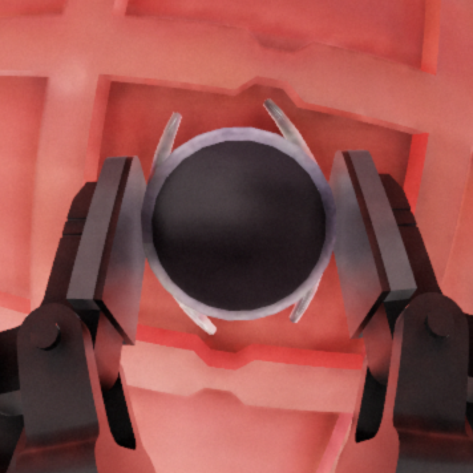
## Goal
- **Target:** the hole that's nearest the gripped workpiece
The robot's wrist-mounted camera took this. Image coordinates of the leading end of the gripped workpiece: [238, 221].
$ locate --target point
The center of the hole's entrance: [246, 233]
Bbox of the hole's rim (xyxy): [73, 57, 432, 382]
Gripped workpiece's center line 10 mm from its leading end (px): [239, 229]
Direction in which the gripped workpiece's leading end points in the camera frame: [-0.01, -0.19, 0.98]
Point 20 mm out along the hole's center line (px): [248, 253]
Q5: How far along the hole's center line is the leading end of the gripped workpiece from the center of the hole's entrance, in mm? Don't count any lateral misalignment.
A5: Hard to tell from nearly end-on: about 0 to 7 mm. A side view would settle it.
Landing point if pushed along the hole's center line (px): [238, 219]
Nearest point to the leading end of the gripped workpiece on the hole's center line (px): [246, 235]
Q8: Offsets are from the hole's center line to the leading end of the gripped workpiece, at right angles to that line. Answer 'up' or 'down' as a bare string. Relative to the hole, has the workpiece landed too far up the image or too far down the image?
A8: up
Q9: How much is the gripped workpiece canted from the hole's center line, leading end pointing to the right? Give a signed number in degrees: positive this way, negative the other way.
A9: -1
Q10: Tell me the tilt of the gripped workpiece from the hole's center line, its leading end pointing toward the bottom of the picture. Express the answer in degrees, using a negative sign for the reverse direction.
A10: -1
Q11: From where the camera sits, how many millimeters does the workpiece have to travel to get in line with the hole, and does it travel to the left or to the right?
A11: 2 mm, to the right
